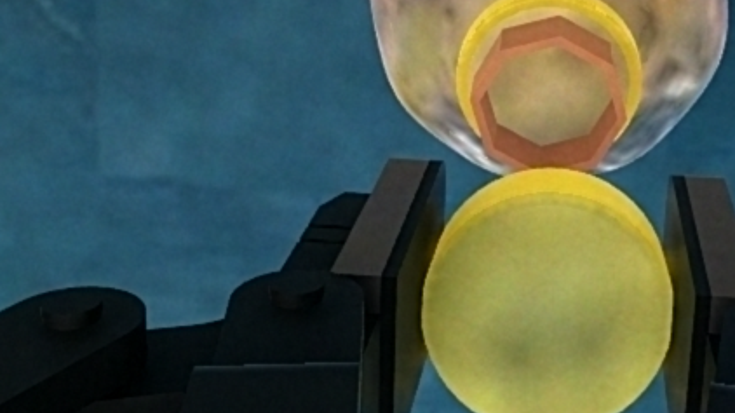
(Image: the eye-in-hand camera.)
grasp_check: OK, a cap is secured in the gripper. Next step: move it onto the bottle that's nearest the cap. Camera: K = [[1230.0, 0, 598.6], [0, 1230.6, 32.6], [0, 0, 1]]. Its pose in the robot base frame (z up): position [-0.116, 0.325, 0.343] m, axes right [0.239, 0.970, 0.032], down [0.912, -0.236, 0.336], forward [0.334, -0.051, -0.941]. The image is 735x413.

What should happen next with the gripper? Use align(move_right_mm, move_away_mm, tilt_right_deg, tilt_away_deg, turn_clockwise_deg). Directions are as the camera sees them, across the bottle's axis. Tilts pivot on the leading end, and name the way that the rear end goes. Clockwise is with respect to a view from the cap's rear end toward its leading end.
align(-0.4, -7.2, 0, 13, 0)
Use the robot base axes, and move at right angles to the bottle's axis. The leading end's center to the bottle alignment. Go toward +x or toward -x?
-x
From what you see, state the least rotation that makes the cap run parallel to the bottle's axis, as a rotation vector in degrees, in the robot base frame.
[3, 13, 0]
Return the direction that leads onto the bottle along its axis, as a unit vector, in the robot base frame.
[0.00, 0.00, -1.00]
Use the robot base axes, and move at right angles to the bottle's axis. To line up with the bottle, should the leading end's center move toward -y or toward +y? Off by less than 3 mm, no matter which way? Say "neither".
neither
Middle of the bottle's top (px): (548, 110)
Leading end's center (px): (549, 279)
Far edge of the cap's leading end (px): (547, 391)
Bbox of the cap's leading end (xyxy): [432, 165, 665, 391]
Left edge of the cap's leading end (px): (432, 278)
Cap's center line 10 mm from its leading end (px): (548, 306)
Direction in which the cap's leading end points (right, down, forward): [-0.03, -0.11, 0.99]
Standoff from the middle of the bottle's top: 37 mm
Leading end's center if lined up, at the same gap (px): (546, 229)
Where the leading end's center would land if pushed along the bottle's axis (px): (550, 153)
